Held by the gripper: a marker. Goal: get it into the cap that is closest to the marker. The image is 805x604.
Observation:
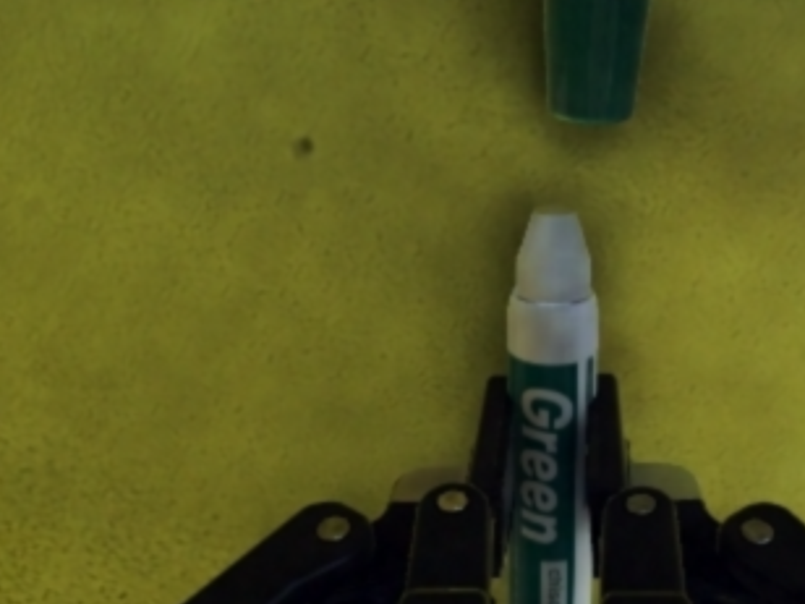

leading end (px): (554, 210)
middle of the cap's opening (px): (590, 112)
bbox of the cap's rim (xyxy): [551, 102, 630, 123]
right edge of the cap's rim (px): (630, 114)
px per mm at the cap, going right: 5.4
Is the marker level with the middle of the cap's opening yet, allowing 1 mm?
no
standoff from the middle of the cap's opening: 20 mm
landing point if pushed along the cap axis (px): (558, 110)
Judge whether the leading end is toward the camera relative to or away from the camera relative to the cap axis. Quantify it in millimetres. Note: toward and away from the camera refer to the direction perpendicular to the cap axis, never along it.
0 mm
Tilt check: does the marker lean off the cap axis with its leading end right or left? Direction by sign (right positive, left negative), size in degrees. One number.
-2
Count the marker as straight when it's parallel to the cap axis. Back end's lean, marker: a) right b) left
a
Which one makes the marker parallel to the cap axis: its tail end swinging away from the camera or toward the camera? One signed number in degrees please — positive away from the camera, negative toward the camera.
6
